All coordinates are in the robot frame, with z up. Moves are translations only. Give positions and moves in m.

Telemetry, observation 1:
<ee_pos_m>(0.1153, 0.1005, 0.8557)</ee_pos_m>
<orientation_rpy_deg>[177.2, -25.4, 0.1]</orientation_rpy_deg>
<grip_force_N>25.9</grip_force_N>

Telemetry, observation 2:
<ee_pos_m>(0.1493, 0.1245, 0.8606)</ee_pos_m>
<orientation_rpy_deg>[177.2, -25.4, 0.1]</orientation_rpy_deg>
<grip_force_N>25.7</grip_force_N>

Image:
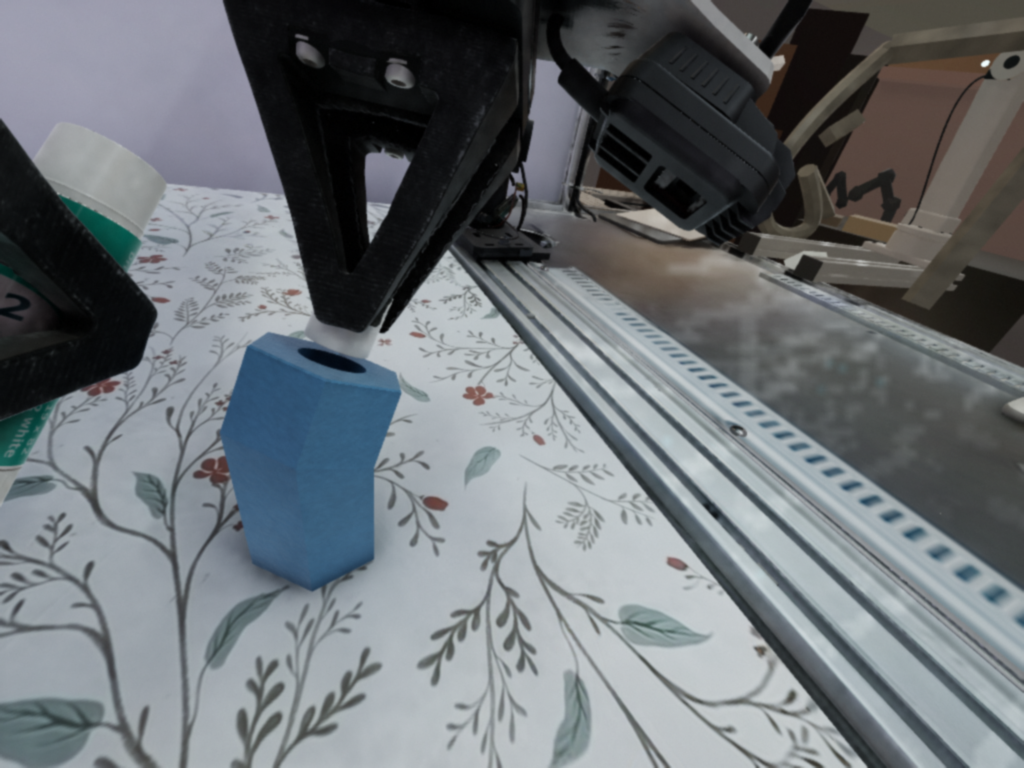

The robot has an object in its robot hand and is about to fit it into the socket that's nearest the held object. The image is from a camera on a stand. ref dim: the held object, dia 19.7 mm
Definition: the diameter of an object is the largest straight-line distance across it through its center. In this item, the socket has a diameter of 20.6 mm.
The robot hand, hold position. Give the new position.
(0.1493, 0.1245, 0.8606)
